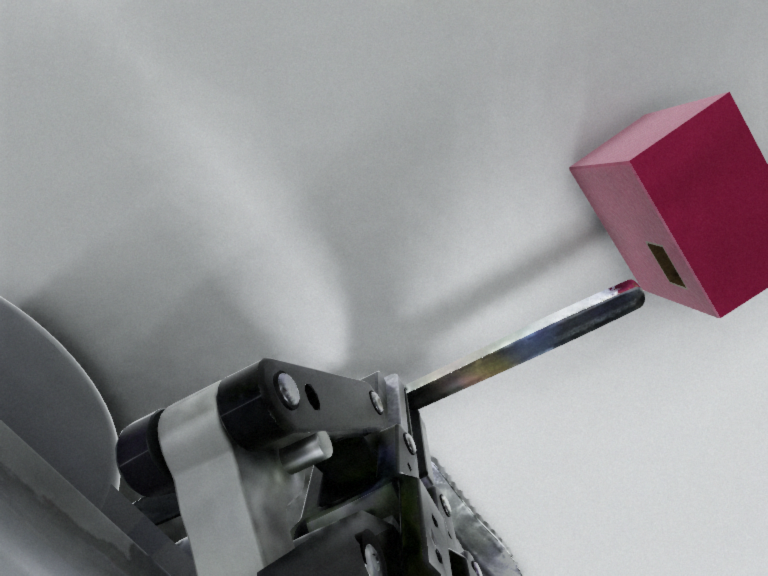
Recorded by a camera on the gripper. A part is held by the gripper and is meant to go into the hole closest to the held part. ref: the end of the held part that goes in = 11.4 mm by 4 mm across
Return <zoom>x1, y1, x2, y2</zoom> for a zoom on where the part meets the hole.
<zoom>500, 180, 720, 400</zoom>
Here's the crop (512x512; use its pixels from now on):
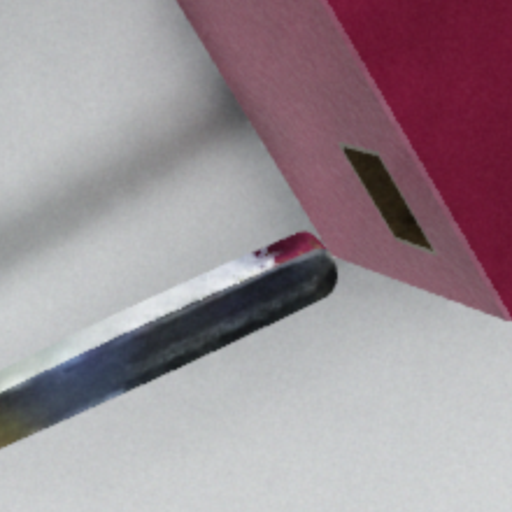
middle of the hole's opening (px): [386, 197]
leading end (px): [328, 257]
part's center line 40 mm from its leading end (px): [61, 379]
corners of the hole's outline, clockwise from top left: [340, 146], [376, 153], [434, 251], [395, 239]
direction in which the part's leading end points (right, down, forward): [0.89, -0.44, -0.14]
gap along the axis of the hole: 9.6 mm
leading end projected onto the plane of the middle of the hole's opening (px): [388, 218]

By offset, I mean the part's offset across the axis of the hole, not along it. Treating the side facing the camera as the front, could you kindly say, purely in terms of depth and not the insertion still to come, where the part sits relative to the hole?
Behind it

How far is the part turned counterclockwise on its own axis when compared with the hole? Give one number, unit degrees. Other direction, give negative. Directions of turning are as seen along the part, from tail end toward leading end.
-23

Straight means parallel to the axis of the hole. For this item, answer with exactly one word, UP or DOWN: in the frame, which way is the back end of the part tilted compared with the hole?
UP

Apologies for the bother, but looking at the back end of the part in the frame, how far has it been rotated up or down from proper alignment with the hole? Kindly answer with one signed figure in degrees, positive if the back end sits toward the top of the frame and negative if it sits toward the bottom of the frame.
+9°
